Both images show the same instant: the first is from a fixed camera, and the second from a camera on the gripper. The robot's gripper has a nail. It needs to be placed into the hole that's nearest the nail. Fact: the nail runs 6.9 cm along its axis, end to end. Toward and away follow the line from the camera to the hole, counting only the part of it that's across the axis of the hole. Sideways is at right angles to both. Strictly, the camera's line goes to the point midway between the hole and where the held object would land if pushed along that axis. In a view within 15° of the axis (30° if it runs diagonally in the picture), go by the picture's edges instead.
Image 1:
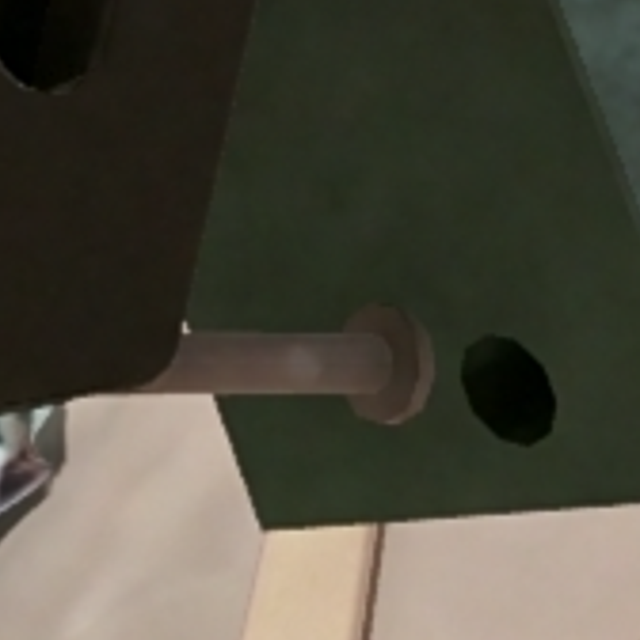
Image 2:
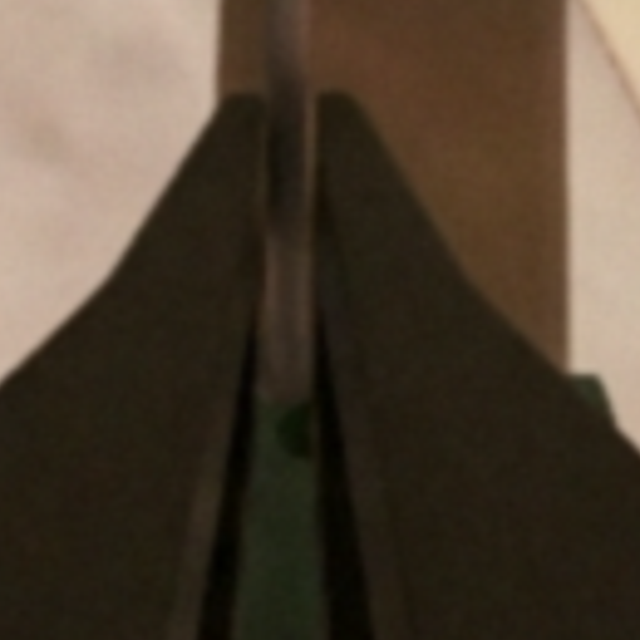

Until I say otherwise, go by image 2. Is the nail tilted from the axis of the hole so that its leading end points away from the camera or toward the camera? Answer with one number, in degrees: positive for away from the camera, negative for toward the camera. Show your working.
If it were straight, the nail would be seen about 52° from end-on
It's seen about 32° from end-on
Its rear end leans 52 - 32 = 20° toward the camera, so its leading end points away from the camera
Final answer: +20
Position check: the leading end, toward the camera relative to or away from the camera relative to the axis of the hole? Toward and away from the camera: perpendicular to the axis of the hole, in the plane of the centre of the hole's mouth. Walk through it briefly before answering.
Image 2: leading end at (286, 369), hole at (314, 432)
Image 1: leading end at (391, 362), hole at (507, 390)
Let g be the gap along the axis, d the offset away from image 2's camera, and s the offset to the right in image 2
s ≈ -2.7 mm
In image 2 it looks 5.0 mm out along the axis: 0.76 g + 0.65 d + 0.01 s = 5.0
In image 1 it looks -4.6 mm across the axis (down is positive): 0.95 d - 0.3 s = -4.6
Solving: g = 11.5 mm, d = -5.7 mm
Final answer: toward
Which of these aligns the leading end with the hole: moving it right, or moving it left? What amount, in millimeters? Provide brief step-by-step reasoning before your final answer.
Leading end at (286, 369), hole at (314, 432)
Gap along the axis ≈ 11.5 mm
Pushed straight in, it lands at (284, 476)
Its miss has a component of 28.4 px left
Scale that way ≈ 10.42 px/mm
Offset = 28.4 / 10.42 = 2.7 mm
Final answer: right, 2.7 mm
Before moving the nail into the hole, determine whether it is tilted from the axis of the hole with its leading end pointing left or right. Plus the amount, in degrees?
0°
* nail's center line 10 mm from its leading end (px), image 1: (262, 363)
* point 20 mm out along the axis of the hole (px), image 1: (292, 510)
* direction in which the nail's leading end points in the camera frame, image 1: [0.81, 0.11, 0.58]
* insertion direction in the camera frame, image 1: [0.75, -0.21, 0.62]
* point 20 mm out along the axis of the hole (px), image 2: (318, 251)
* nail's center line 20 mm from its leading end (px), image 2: (286, 229)
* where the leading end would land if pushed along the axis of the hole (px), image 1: (510, 302)
